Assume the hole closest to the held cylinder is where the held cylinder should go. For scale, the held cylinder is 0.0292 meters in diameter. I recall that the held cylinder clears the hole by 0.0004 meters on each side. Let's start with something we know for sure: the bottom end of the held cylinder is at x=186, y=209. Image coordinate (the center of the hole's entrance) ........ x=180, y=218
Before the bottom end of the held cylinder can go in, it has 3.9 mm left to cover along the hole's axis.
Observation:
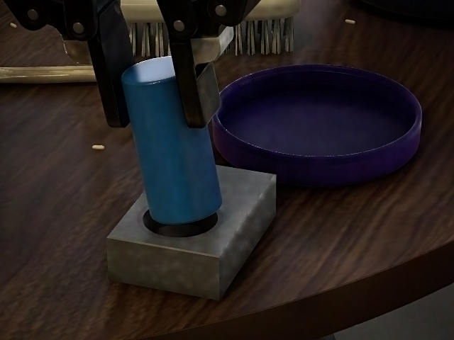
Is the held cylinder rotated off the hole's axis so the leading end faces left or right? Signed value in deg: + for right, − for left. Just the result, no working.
+9.8
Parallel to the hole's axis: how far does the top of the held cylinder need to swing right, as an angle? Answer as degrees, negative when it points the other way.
+9.8
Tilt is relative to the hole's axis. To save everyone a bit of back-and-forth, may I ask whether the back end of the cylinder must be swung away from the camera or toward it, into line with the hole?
Toward
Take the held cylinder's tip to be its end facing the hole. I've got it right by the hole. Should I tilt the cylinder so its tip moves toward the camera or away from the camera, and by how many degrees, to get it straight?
Tip away from the camera, 6.2°
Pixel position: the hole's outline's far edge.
x=179, y=200
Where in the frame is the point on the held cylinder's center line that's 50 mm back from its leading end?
x=162, y=92
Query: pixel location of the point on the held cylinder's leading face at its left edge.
x=150, y=215
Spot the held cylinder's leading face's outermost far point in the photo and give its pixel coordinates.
x=187, y=194
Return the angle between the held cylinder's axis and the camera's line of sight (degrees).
66.9°
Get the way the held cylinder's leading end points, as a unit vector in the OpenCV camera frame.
[0.18, 0.91, 0.38]
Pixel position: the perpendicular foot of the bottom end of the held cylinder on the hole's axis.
x=180, y=210
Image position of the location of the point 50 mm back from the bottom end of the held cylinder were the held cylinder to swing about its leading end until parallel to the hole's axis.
x=184, y=96
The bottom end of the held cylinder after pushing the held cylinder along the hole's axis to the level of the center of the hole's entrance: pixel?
x=186, y=217
